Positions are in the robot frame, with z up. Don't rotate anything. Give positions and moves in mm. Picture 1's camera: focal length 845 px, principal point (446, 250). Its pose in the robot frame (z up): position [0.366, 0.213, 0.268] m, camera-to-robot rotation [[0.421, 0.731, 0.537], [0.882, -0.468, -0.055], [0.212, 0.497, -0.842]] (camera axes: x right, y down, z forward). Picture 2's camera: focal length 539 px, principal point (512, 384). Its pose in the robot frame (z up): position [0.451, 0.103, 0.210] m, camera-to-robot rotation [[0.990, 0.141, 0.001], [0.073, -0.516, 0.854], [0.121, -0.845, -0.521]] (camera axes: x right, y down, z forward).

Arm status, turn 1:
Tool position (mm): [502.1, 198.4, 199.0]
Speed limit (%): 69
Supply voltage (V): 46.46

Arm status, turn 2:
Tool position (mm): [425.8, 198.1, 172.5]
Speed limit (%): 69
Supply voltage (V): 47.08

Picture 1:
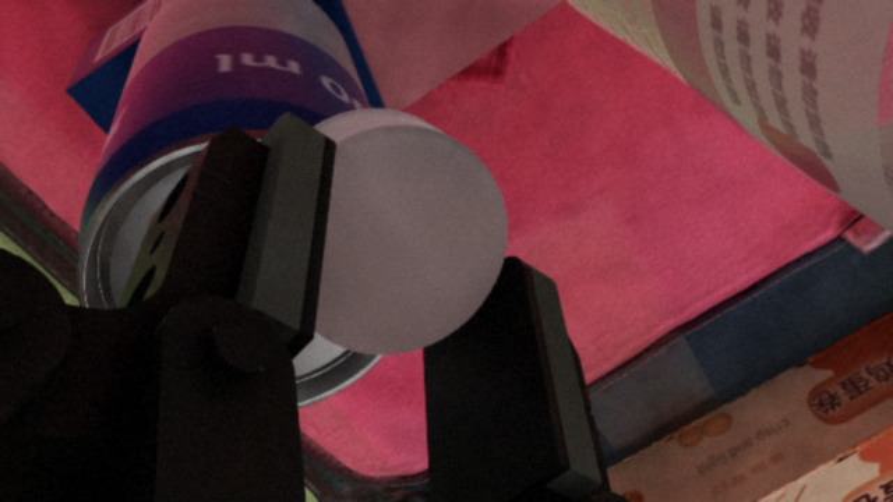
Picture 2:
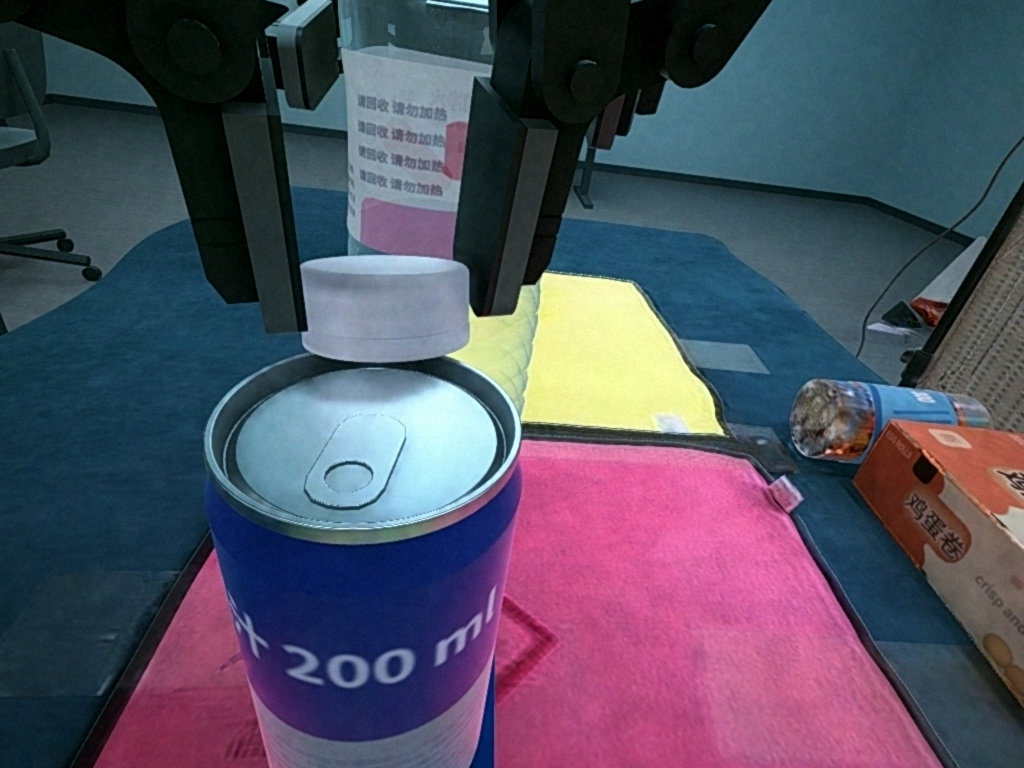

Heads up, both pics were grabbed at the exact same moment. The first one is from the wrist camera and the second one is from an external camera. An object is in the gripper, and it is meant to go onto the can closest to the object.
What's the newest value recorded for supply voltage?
47.08 V
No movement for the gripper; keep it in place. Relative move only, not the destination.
[0.0, 0.0, 0.0]
